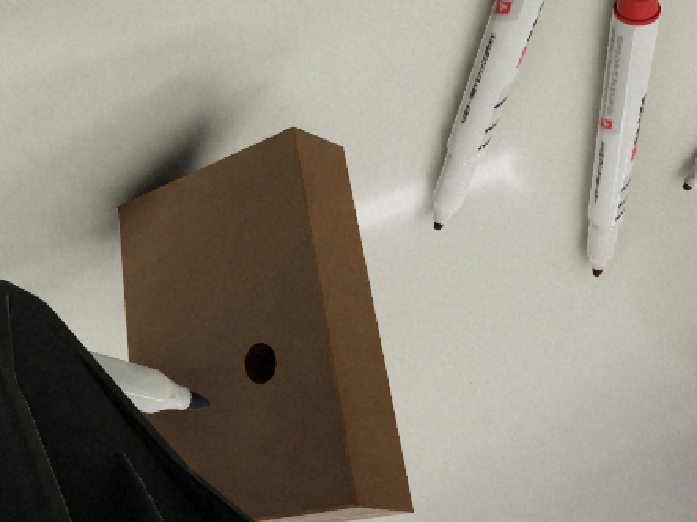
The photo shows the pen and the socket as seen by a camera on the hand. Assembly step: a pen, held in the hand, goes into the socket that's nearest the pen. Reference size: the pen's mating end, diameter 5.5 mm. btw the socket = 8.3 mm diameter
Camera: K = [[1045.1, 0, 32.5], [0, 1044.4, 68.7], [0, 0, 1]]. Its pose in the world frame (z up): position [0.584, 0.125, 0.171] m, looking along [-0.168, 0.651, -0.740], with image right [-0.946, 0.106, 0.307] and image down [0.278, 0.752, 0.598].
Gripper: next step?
Swing the pen's back end 3° down in the image and 3° towards the camera, pivoting on its leading end. Shift the pen 9.8 mm up in the image. Then guide it straight in.
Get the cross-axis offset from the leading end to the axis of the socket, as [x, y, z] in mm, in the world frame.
[-4.4, -5.0, -7.2]
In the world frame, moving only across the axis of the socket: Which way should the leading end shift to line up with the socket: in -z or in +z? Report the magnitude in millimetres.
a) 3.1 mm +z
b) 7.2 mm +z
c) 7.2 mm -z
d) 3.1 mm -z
c
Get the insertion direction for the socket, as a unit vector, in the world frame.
[-0.75, 0.66, 0.00]
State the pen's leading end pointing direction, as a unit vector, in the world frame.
[-0.75, 0.66, 0.08]
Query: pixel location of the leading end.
(209, 404)
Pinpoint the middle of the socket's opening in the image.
(260, 363)
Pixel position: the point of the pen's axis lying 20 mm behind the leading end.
(132, 386)
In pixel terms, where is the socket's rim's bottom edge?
(258, 384)
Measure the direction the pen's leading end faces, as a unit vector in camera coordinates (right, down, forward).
[0.80, 0.34, 0.50]
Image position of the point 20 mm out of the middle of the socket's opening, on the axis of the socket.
(193, 349)
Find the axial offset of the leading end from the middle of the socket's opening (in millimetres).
14.2 mm
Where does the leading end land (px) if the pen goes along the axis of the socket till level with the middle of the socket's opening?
(256, 412)
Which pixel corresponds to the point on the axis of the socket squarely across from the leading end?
(213, 353)
